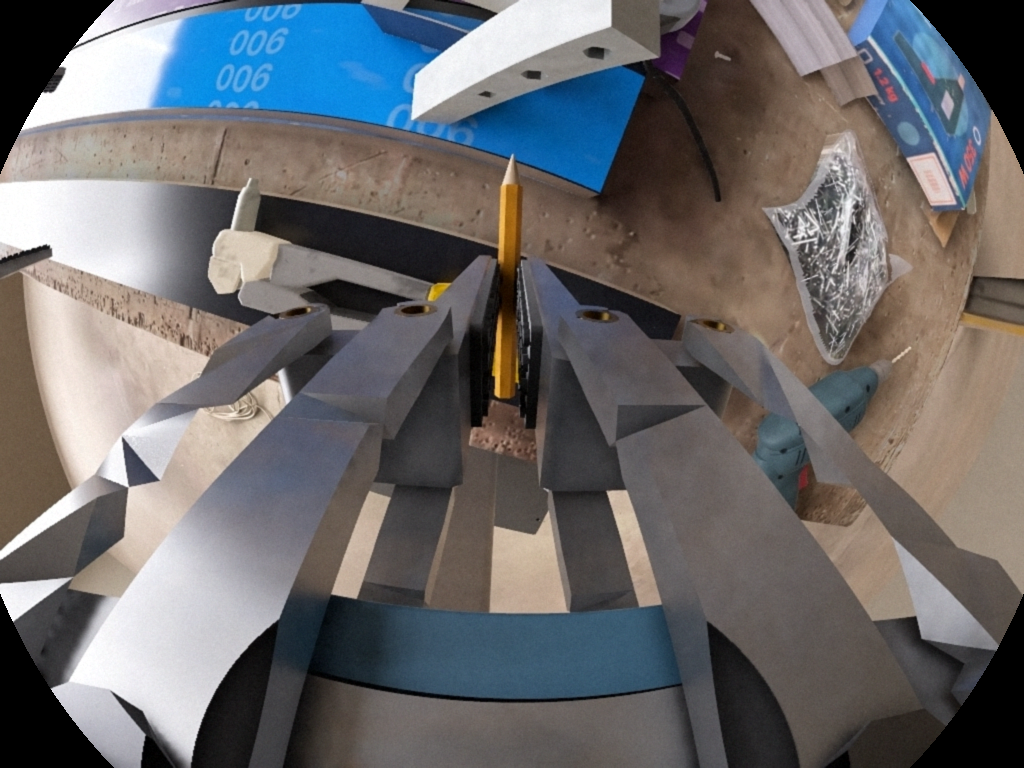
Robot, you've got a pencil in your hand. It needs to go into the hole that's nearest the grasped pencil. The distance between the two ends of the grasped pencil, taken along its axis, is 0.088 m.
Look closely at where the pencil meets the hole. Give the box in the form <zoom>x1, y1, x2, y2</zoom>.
<zoom>410, 0, 660, 250</zoom>
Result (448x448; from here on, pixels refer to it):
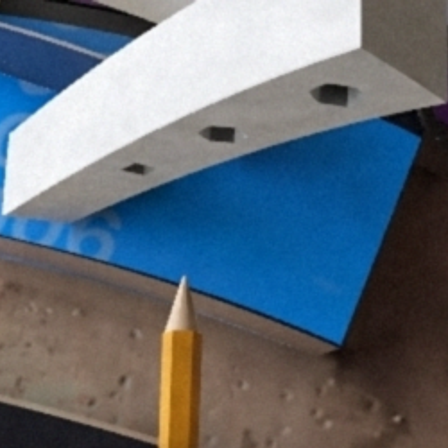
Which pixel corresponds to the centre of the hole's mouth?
(222, 134)
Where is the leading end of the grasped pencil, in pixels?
(184, 276)
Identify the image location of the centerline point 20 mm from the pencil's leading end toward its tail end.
(181, 373)
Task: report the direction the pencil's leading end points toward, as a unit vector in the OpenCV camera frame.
[0.03, -0.95, -0.32]
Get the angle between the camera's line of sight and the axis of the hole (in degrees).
67°
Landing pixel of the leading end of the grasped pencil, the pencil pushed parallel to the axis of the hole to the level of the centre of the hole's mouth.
(194, 115)
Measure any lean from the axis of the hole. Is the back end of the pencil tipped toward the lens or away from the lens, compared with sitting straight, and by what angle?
Toward the lens, 5°
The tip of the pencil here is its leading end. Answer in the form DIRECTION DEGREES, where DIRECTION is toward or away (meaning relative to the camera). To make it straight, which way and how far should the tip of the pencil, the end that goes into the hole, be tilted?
toward 5
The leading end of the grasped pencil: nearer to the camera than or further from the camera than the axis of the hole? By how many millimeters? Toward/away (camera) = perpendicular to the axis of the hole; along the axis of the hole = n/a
Nearer, 9.6 mm
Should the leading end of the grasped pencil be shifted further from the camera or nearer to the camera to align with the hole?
Further
